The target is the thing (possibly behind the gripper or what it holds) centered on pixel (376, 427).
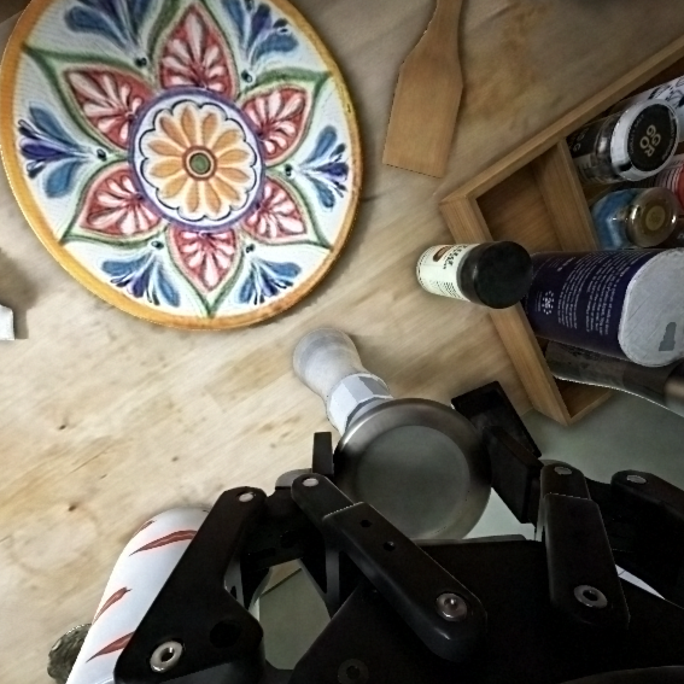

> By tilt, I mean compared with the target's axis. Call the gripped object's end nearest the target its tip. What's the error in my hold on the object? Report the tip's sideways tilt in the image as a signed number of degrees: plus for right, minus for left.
11°
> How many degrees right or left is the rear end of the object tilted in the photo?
11° left.
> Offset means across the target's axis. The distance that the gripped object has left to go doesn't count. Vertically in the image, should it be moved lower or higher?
Lower
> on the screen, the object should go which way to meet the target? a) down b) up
a
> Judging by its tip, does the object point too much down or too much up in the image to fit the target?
down
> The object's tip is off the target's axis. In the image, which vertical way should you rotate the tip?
Up
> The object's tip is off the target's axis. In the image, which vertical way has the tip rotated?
Down
